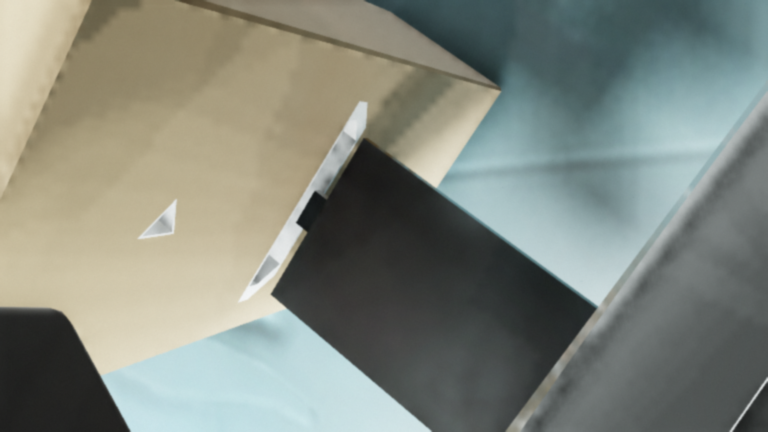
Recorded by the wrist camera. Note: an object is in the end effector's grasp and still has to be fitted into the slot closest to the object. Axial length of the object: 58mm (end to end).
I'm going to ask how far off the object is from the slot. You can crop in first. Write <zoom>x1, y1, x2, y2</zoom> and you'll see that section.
<zoom>190, 0, 620, 430</zoom>
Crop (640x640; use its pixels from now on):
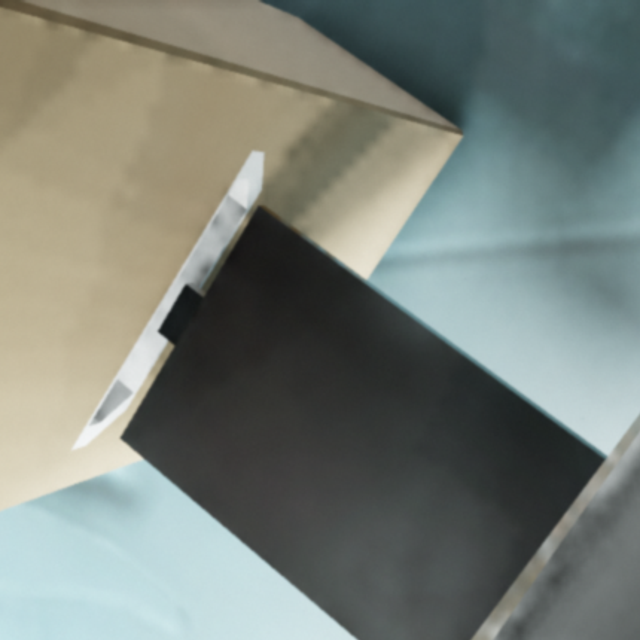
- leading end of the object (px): [175, 307]
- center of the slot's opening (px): [174, 305]
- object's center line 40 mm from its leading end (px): [494, 558]
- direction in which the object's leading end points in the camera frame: [-0.76, -0.58, 0.28]

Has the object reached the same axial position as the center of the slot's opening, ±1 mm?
yes
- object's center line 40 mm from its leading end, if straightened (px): [490, 564]
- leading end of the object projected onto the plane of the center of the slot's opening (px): [174, 306]

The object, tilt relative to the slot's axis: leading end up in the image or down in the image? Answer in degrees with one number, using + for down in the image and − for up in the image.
+1
